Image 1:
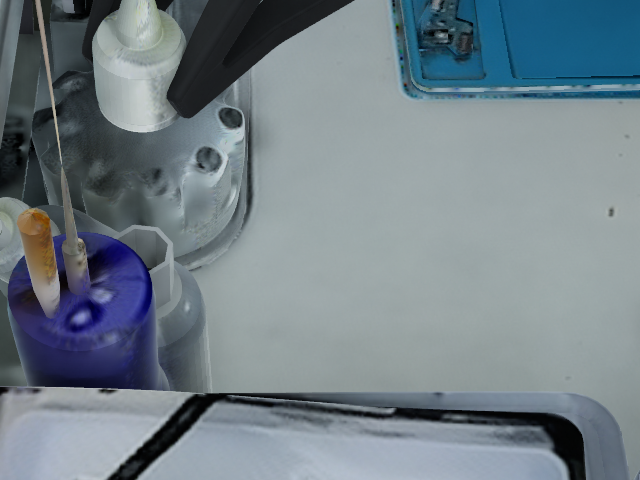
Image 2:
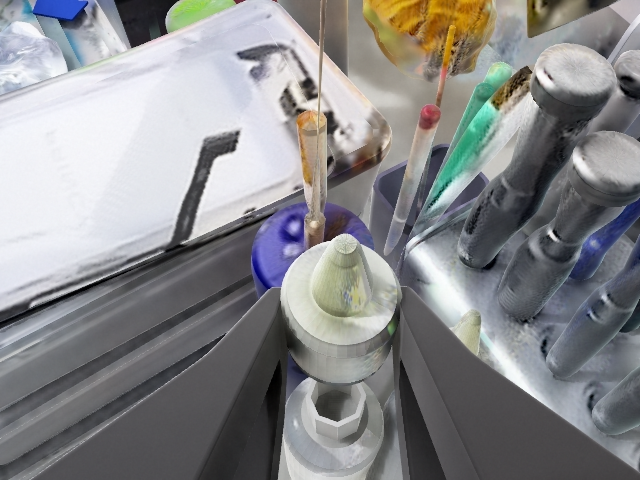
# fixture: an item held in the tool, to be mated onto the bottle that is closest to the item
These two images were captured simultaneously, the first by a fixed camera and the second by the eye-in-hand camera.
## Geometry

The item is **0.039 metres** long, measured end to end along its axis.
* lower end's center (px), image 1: [142, 98]
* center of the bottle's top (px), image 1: [141, 250]
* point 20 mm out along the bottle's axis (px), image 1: [138, 205]
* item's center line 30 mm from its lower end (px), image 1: [140, 9]
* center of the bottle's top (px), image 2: [335, 396]
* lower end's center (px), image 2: [337, 333]
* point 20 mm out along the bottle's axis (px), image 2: [336, 375]
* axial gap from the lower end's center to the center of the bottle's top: 59.1 mm
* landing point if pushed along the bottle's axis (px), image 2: [335, 408]
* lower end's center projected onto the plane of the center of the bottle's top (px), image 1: [149, 241]

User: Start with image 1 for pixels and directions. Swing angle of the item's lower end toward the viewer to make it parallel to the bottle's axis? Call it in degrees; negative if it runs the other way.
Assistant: -0.7

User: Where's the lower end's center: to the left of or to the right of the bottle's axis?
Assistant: right

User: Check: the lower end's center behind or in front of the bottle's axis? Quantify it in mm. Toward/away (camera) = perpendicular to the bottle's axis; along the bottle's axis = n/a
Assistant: behind, 2.9 mm

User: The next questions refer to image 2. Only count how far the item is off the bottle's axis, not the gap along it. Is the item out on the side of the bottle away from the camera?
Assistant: No
